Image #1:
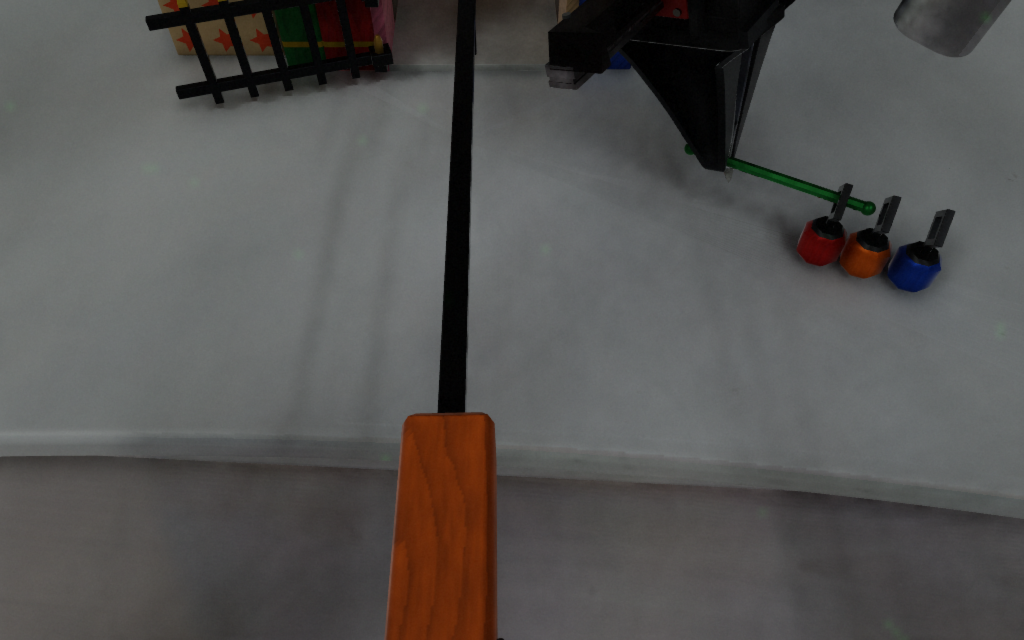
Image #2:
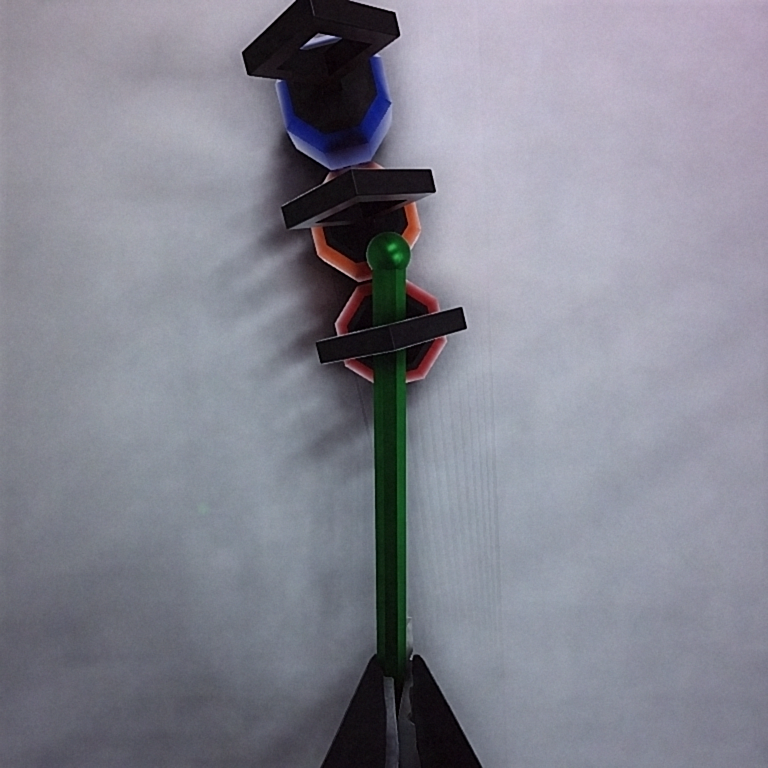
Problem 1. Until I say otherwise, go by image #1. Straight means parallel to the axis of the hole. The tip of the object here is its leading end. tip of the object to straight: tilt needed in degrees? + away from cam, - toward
+13.5°

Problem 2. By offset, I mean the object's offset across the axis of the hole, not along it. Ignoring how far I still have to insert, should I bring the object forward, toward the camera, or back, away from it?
I should bring it back.

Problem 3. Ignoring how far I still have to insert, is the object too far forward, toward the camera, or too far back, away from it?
It's too far forward.

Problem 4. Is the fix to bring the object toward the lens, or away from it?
Away from the lens, 3.7 mm.

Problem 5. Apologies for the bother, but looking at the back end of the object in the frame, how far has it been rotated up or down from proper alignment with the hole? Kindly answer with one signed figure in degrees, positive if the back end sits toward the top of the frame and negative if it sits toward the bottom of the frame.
+4.2°

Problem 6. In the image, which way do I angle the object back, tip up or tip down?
Tip up

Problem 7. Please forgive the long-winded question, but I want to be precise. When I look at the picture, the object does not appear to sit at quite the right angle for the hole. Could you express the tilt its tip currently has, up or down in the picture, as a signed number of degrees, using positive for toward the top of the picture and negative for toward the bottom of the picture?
-4.2°
